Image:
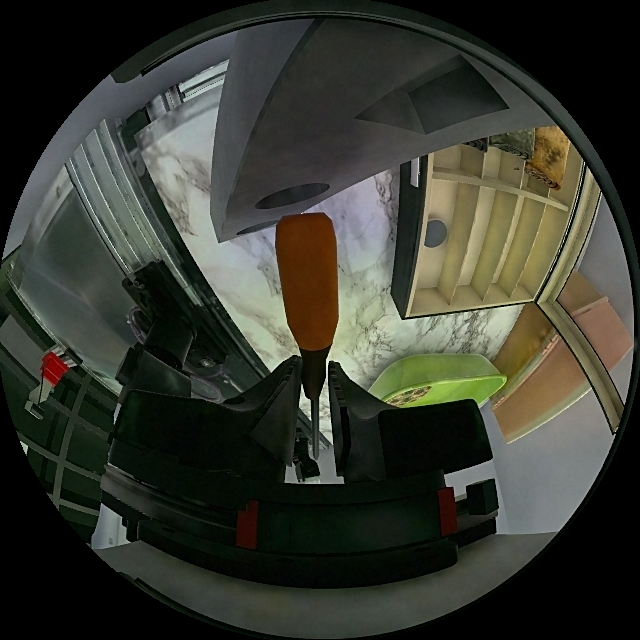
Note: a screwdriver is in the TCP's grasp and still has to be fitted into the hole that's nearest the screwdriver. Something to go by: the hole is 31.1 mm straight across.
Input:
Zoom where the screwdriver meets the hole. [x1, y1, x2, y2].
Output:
[160, 60, 490, 390]
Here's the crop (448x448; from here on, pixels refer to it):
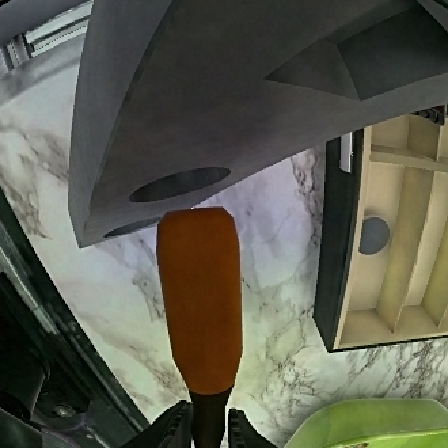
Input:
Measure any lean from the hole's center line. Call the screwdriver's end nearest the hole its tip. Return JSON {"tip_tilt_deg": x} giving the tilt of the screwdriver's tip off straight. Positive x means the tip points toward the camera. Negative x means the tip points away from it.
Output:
{"tip_tilt_deg": 8}
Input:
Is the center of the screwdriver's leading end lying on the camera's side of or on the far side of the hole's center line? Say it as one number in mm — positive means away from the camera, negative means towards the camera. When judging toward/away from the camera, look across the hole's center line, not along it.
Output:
8.3
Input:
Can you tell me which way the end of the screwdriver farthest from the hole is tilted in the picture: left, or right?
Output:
Left
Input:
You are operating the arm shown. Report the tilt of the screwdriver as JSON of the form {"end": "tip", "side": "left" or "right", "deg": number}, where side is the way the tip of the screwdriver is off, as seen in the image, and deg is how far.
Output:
{"end": "tip", "side": "right", "deg": 12}
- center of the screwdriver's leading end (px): (195, 207)
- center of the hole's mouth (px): (179, 185)
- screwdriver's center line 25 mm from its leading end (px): (199, 280)
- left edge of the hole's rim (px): (129, 201)
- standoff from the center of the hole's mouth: 6.8 mm
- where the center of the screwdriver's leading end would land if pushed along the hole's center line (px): (189, 188)
